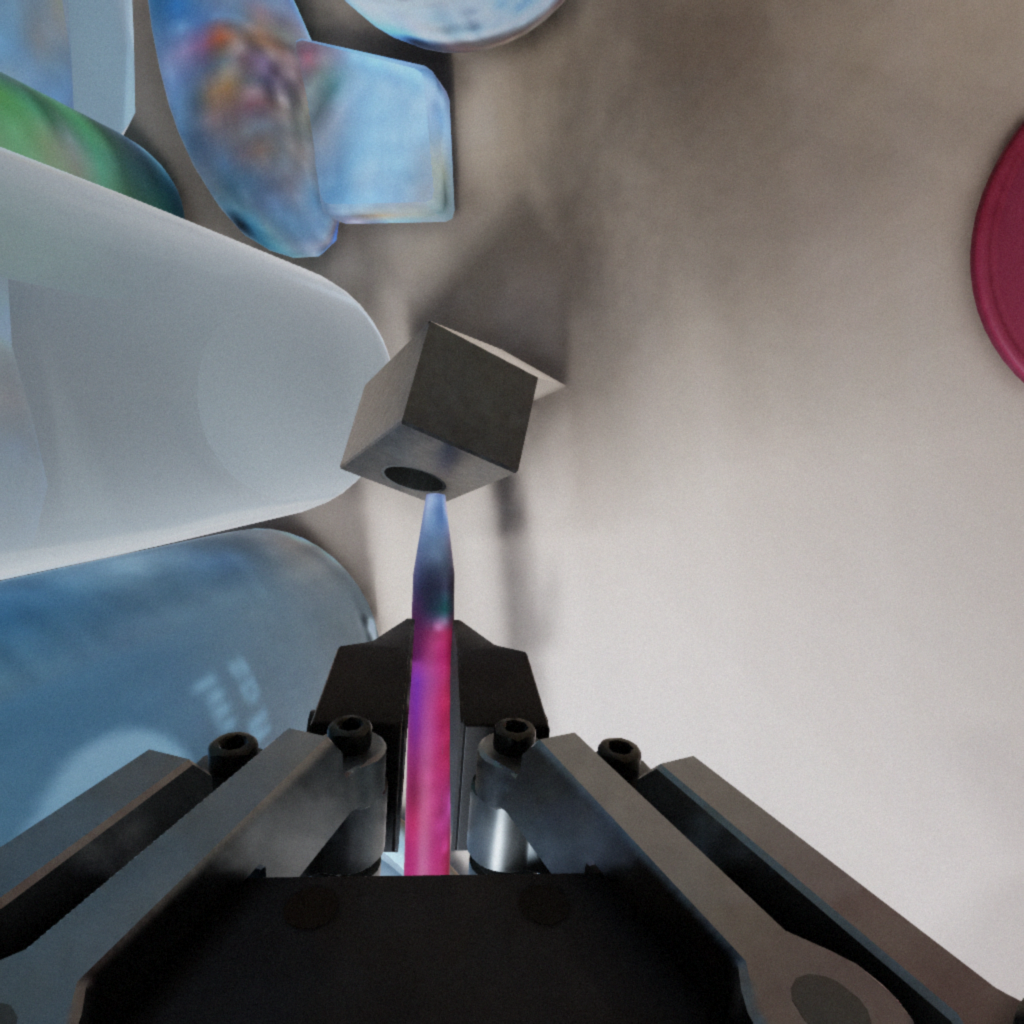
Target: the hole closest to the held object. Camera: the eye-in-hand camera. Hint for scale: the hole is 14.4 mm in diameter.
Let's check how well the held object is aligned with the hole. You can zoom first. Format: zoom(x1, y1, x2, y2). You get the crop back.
zoom(320, 410, 530, 620)
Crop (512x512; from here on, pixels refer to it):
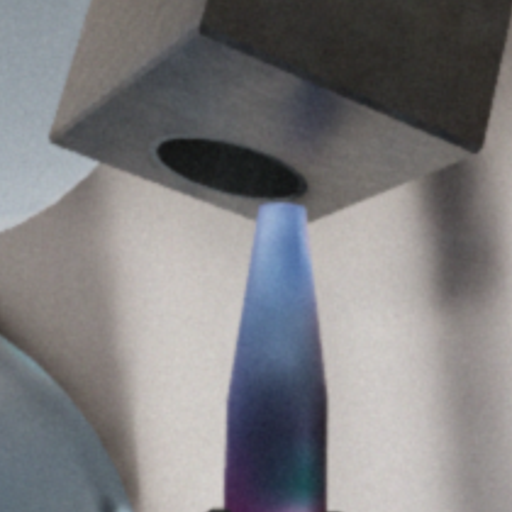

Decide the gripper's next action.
Swing the held object's rear end 12.9° left and 9.6° to the near side, pivoting on its leading end. Shift the held object 6 mm left and 5 mm to the far side. Then guide it straight in.
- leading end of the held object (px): (282, 206)
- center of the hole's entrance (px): (228, 169)
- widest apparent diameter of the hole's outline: 148 px
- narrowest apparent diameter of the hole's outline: 48 px
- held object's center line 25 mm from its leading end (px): (275, 470)
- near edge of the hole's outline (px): (233, 144)
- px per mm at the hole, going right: 10.3
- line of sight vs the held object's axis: 81.7°
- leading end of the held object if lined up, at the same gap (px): (219, 205)
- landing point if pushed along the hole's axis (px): (291, 169)
